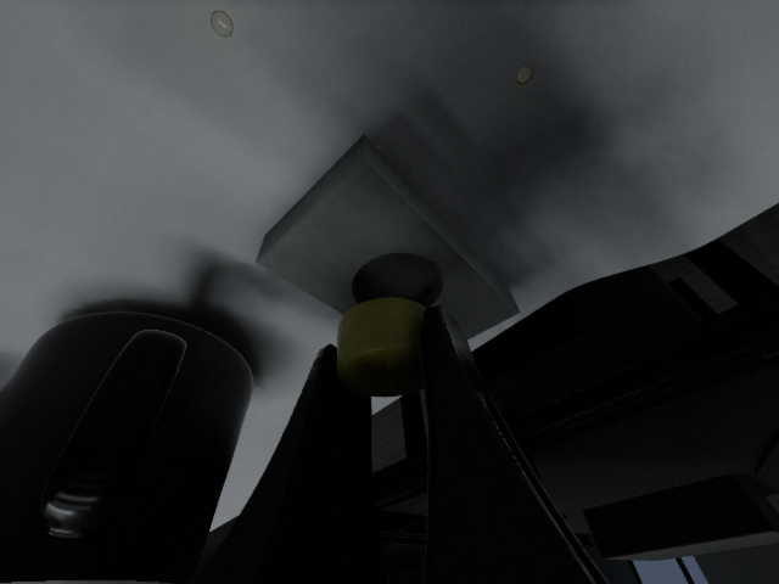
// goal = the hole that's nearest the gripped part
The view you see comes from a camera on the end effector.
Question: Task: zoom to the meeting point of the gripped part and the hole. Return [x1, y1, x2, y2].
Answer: [280, 210, 480, 410]
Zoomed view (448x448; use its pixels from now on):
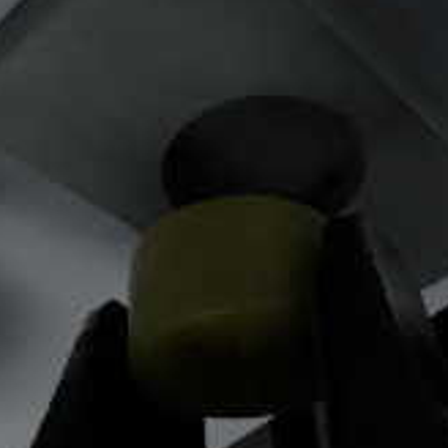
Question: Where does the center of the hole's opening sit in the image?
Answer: [264, 175]
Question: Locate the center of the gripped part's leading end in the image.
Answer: [239, 267]
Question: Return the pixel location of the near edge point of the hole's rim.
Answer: [257, 95]
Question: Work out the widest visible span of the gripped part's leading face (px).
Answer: 218 px
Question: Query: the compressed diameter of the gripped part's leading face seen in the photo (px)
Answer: 132 px
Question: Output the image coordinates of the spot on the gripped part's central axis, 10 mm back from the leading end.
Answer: [243, 327]
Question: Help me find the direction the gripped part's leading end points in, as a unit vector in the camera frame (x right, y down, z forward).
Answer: [-0.06, -0.73, 0.68]
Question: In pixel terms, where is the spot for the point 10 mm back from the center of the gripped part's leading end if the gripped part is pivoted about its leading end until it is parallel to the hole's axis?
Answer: [243, 326]
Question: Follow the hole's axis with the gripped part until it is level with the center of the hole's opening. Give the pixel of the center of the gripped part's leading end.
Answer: [231, 165]
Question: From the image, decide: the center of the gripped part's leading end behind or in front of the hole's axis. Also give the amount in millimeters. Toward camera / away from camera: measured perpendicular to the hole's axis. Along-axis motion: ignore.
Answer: In front, 3.1 mm
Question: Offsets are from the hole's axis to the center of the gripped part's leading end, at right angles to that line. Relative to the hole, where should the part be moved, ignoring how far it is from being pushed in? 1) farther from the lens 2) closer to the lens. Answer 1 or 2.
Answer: 1
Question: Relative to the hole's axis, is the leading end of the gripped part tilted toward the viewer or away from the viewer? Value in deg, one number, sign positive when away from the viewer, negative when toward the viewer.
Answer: -1
